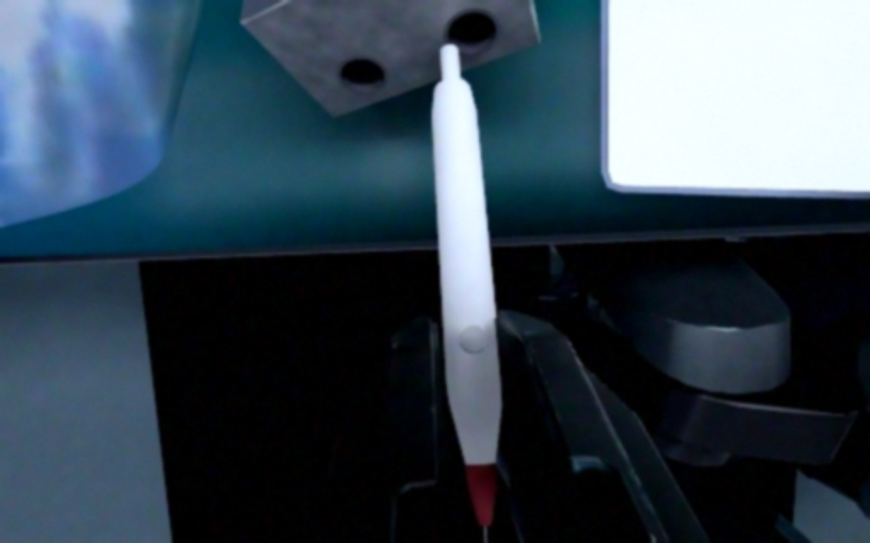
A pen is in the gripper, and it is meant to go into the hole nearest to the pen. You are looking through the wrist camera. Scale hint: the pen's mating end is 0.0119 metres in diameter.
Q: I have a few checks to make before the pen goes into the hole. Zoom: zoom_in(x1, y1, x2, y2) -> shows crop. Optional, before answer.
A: zoom_in(320, 0, 550, 230)
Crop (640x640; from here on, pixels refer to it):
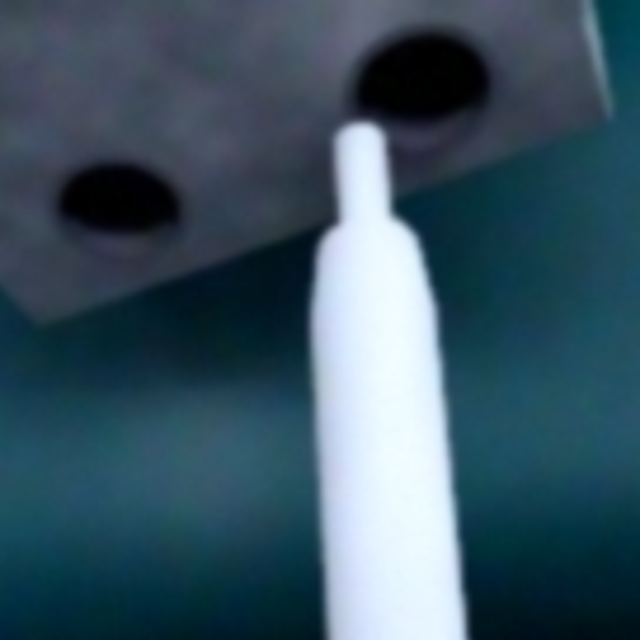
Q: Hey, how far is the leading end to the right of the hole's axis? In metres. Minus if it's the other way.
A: -0.0067
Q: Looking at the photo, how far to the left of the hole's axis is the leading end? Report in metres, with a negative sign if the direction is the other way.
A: 0.0067
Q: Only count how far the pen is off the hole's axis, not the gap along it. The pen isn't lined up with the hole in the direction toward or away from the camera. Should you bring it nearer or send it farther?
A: Nearer
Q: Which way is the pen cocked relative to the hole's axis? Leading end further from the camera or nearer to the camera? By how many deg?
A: Nearer, 1 degree
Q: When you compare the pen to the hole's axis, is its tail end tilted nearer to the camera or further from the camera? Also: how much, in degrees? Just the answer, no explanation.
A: Further, 1 degree
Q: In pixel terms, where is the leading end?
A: (359, 143)
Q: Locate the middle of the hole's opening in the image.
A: (422, 94)
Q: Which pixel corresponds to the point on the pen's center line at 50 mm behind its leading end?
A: (391, 578)
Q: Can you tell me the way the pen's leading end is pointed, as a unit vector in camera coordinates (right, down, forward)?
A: [-0.04, -0.94, 0.35]
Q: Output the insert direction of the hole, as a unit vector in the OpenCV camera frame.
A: [-0.04, -0.93, 0.37]
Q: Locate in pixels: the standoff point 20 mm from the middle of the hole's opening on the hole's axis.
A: (437, 249)
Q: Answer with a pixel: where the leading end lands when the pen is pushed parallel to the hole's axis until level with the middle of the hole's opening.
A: (358, 119)
